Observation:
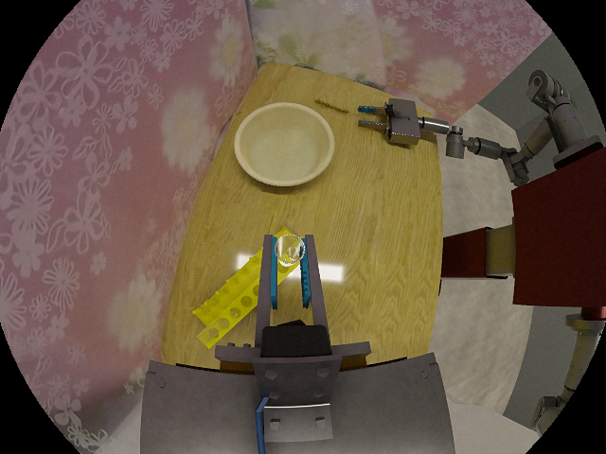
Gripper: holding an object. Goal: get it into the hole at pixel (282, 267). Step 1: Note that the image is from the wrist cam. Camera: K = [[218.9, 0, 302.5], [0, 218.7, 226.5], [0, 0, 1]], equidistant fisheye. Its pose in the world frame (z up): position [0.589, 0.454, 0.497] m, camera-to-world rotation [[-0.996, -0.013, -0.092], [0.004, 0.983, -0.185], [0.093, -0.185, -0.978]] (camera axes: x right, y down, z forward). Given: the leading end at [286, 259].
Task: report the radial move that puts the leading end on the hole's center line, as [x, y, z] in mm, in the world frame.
[4.6, 10.4, 0.0]
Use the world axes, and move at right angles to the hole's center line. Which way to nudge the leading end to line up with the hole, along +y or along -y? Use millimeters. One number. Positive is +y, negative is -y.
+10.4
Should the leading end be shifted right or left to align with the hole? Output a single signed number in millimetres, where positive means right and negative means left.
-4.5
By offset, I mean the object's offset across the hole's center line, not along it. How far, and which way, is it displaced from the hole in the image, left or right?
4.5 mm right
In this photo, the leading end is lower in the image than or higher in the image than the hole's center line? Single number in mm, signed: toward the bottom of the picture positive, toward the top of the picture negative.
-10.4
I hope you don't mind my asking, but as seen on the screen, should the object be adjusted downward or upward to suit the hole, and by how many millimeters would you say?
Downward, 10.4 mm
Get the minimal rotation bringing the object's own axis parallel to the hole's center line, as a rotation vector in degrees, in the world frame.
[0, 0, 0]
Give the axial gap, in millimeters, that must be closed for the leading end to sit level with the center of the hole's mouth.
Unclear from nearly end-on: about 87 to 128 mm. A look from the side would help.
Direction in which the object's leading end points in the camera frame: [-0.09, 0.19, 0.98]
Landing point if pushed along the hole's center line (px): [285, 261]
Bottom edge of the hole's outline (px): [282, 273]
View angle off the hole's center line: 0°
